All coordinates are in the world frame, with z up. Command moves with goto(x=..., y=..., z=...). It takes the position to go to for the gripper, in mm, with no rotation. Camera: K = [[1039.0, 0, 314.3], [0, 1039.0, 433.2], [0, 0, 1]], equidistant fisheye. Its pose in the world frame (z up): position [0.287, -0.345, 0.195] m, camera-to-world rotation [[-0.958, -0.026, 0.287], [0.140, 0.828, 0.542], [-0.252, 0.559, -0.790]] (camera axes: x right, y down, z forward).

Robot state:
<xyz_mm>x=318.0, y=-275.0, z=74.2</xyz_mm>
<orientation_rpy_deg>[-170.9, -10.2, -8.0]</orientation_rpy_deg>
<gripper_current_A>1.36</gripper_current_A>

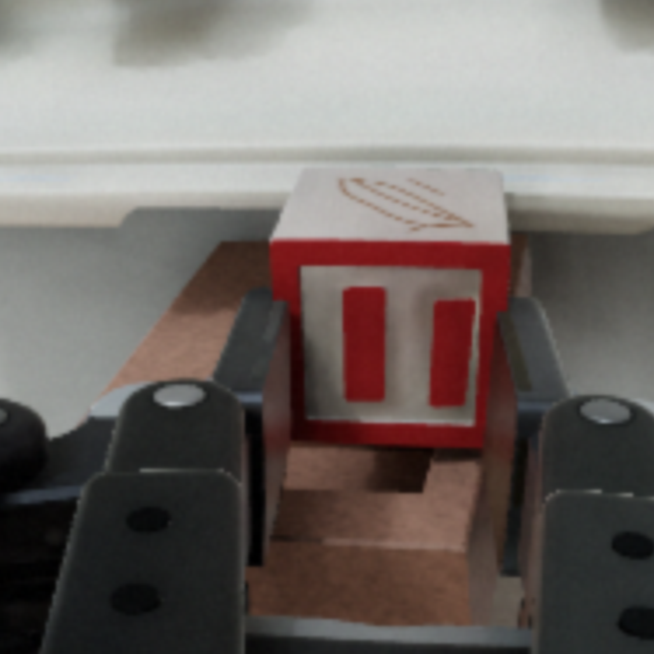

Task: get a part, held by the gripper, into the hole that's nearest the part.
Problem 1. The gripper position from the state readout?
x=318.0, y=-275.0, z=74.2
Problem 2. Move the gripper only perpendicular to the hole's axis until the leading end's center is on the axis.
goto(x=328.5, y=-275.0, z=76.5)
